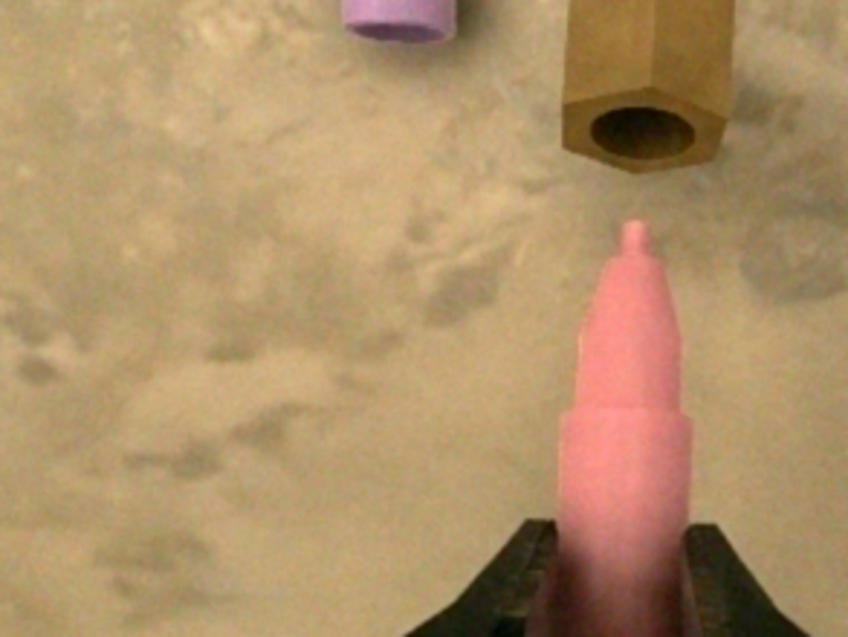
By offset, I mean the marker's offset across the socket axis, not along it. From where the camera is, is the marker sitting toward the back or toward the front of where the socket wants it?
front
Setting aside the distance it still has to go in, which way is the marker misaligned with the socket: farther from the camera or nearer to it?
Nearer
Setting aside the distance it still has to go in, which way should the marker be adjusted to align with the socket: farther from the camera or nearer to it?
Farther
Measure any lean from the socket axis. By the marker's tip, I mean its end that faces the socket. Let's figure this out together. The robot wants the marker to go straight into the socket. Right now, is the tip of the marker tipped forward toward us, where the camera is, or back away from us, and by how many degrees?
Forward toward us, 2 degrees.
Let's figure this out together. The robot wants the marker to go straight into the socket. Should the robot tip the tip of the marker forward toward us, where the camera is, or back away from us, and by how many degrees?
Back away from us, 2 degrees.
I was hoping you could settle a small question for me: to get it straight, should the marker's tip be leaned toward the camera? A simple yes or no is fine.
No
